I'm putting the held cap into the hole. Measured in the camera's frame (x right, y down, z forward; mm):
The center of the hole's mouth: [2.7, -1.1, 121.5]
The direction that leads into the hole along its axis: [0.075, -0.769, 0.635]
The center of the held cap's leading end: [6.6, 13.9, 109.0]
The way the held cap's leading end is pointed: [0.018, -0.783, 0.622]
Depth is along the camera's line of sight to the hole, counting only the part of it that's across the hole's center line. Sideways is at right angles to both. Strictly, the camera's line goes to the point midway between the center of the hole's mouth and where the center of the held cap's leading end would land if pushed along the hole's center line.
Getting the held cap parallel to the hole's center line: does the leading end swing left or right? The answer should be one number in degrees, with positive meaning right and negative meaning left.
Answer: 3
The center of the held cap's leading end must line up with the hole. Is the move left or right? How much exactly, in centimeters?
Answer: 0.5 cm left
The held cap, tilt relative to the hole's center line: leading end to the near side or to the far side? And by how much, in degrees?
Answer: 1° to the near side
